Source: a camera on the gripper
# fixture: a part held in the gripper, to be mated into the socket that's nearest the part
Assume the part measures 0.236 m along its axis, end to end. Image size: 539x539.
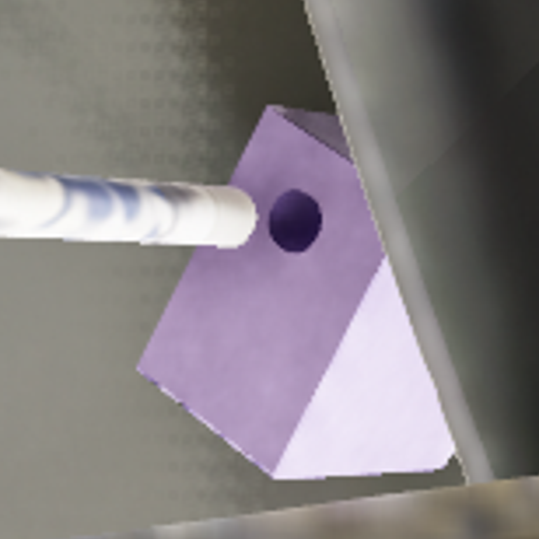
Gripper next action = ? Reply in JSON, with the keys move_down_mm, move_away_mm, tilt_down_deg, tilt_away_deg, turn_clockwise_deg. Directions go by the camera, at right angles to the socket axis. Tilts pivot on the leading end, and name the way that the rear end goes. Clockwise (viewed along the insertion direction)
{"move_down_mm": -0.1, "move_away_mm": -7.4, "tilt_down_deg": -1, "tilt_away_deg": -1, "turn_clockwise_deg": 0}
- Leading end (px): (236, 217)
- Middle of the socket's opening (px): (294, 221)
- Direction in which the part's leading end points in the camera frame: [0.59, 0.13, 0.80]
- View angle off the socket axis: 33°
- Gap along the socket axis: 2 mm
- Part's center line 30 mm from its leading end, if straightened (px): (94, 204)
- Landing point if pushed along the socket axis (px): (246, 217)
